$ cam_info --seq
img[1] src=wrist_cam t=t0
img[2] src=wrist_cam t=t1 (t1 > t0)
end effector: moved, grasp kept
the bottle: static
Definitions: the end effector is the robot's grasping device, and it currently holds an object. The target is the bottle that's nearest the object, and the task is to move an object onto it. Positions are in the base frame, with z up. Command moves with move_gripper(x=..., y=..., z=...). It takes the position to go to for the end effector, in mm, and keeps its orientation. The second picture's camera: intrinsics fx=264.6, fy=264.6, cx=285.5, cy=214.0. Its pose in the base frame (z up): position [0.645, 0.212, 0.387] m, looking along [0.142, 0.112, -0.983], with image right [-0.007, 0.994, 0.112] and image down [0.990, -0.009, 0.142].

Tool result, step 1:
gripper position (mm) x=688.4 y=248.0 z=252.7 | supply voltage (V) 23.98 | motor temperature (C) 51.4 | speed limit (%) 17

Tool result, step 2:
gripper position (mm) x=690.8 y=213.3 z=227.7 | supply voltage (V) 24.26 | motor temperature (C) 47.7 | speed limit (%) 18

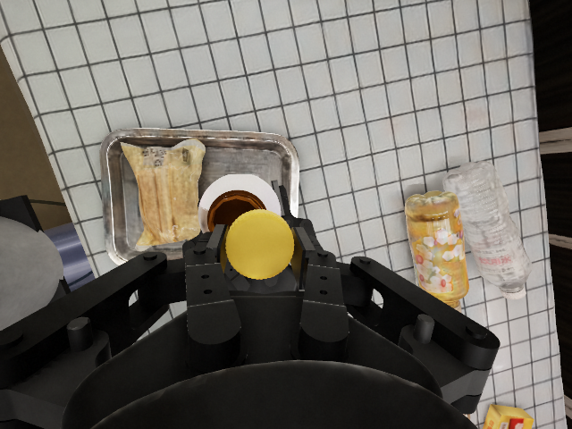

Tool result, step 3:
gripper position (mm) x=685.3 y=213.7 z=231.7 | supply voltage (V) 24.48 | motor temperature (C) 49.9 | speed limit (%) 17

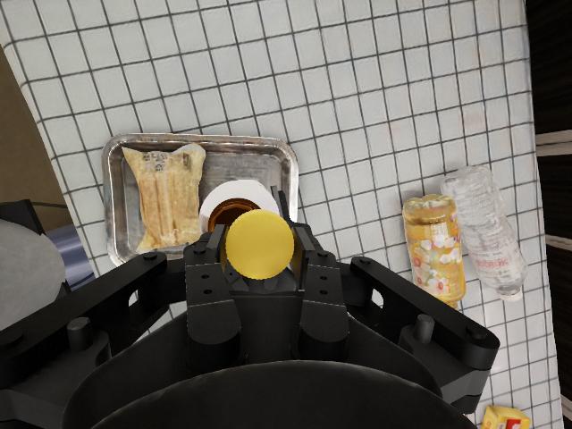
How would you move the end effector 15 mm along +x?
move_gripper(x=700.3, y=213.7, z=231.7)
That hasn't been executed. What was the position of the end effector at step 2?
x=690.8 y=213.3 z=227.7
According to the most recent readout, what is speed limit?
17%
